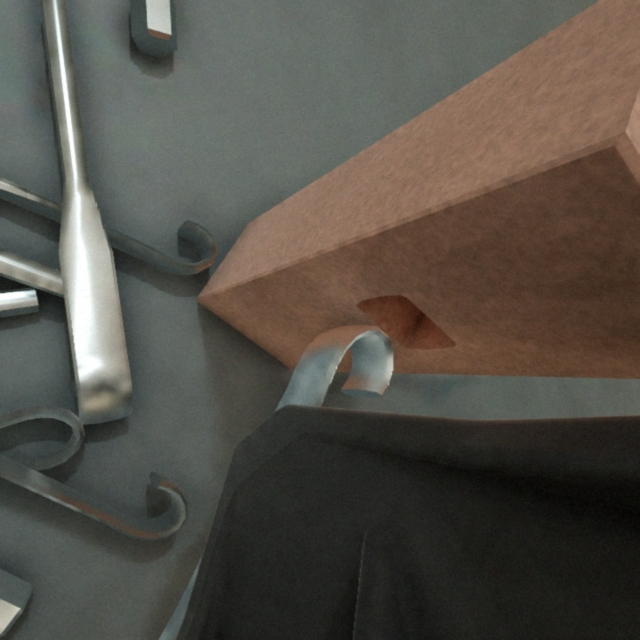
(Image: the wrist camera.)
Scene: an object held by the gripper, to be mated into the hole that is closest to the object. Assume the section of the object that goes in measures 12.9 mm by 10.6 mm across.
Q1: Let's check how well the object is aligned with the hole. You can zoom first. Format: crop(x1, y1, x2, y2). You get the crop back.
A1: crop(260, 250, 510, 500)
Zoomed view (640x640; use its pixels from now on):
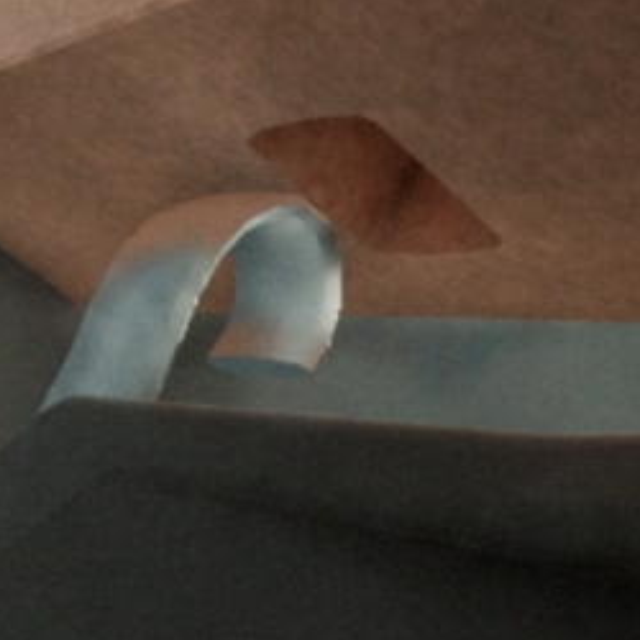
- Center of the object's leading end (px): (270, 207)
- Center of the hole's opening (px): (370, 190)
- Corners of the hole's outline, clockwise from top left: (235, 133), (362, 109), (514, 250), (377, 255)
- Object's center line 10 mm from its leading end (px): (209, 333)
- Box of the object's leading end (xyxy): [200, 174, 345, 238]
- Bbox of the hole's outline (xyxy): [235, 109, 514, 255]
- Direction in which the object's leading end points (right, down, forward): [0.44, -0.81, 0.39]
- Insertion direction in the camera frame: [0.45, -0.81, 0.37]
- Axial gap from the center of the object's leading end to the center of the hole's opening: 2.1 mm
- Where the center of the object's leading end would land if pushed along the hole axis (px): (283, 182)

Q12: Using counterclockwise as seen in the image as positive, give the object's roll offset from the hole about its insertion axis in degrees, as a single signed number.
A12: -3

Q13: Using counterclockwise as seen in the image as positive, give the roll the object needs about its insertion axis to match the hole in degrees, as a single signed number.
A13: 3

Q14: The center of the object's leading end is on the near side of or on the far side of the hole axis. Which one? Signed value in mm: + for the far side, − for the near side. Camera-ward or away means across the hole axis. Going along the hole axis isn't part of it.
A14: +5.0

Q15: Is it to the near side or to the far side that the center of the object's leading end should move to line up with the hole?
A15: Near side
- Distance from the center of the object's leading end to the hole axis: 7.4 mm
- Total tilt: 2 degrees
